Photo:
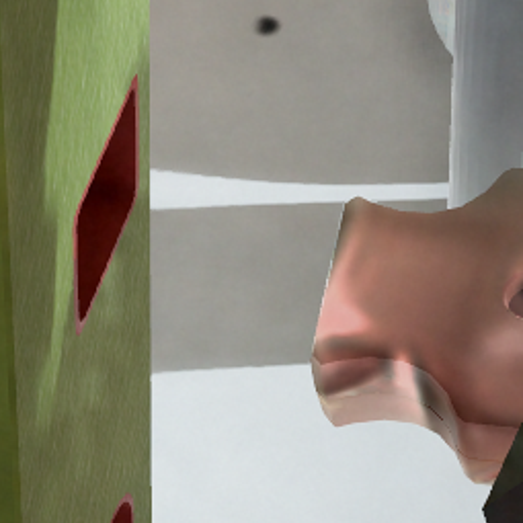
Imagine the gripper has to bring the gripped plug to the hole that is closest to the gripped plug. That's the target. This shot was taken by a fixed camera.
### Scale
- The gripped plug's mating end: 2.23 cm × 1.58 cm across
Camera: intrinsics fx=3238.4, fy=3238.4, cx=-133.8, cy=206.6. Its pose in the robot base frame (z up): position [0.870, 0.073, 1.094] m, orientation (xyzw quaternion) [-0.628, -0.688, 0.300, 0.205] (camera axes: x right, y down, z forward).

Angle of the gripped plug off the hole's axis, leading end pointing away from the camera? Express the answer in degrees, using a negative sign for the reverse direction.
5

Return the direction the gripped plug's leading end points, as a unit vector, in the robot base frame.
[-0.18, -0.98, -0.12]

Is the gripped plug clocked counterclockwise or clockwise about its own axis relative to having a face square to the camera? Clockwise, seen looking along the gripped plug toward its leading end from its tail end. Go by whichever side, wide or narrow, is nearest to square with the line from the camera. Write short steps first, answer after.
Across its leading end, its midline runs from [312, 400] to [350, 224]
Square to the camera, that would run from [322, 411] to [340, 209]
So it's rolled about 28° clockwise
Answer: Clockwise

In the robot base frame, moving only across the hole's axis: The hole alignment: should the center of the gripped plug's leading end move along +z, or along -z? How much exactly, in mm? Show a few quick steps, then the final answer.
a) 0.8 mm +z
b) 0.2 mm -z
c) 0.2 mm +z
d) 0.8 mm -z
Move down in the image ≈ -6.8 mm, along [0.75, -0.15, -0.65]
Move farther from the camera ≈ 4.8 mm, along [-0.63, 0.13, -0.76]
z: -6.8 × -0.65 + 4.8 × -0.76 = 0.8 mm
Answer: a

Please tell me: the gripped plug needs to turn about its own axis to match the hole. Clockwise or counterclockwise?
Clockwise

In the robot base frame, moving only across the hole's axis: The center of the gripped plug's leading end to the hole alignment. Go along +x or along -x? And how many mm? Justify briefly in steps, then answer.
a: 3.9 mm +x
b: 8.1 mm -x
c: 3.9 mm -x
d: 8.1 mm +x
Move down in the image ≈ -6.8 mm, along [0.75, -0.15, -0.65]
Move farther from the camera ≈ 4.8 mm, along [-0.63, 0.13, -0.76]
x: -6.8 × 0.75 + 4.8 × -0.63 = -8.1 mm
Answer: b

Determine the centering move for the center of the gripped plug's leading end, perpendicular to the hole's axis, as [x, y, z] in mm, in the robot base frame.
[-8.2, 1.6, 0.7]

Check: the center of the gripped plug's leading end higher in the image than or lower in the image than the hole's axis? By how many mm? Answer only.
6.8 mm lower

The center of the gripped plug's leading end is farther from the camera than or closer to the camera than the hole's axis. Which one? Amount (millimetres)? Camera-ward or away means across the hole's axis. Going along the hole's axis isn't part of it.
4.8 mm closer

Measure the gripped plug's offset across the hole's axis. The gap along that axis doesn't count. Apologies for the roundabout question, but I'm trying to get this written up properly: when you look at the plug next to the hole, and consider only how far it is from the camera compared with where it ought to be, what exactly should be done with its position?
Move it farther from the camera

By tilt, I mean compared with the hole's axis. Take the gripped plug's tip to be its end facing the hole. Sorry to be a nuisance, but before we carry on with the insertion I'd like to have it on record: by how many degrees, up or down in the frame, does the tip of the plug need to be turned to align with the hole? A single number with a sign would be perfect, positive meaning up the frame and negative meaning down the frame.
+5°

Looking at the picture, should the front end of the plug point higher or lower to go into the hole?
higher

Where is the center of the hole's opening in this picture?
[107, 205]

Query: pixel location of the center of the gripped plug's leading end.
[331, 310]

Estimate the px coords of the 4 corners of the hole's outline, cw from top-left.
[135, 81], [136, 194], [78, 332], [75, 218]

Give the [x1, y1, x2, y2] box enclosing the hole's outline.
[75, 81, 136, 332]

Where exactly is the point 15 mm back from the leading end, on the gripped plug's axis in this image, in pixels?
[469, 323]

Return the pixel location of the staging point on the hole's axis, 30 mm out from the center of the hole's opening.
[370, 254]

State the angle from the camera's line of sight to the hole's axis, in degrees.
78

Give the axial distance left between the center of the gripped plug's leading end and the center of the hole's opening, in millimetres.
27.7

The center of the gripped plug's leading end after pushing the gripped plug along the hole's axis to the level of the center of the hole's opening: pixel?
[86, 264]

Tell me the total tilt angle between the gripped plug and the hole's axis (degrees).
7

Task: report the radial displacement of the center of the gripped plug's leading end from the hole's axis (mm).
8.4
